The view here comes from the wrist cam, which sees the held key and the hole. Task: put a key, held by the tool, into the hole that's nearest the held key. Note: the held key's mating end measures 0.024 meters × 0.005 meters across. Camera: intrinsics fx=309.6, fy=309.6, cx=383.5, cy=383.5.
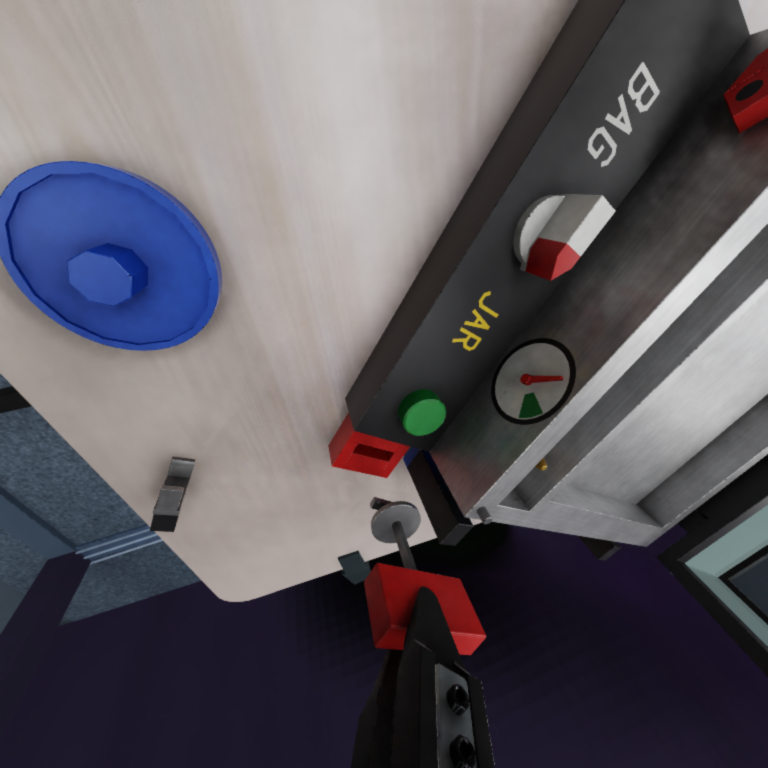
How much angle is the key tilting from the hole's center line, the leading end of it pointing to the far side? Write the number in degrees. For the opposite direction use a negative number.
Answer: +9.5
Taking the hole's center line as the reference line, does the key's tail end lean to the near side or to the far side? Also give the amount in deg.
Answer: 9.5 degrees to the near side
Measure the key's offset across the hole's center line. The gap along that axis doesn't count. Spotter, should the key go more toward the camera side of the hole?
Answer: Yes
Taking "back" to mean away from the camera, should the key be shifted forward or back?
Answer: forward
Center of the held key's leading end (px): (389, 503)
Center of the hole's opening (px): (374, 453)
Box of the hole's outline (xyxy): [352, 443, 394, 461]
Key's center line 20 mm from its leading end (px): (399, 532)
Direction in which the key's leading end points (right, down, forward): [-0.22, -0.38, 0.90]
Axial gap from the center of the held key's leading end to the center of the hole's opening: 33.6 mm
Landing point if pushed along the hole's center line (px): (375, 459)
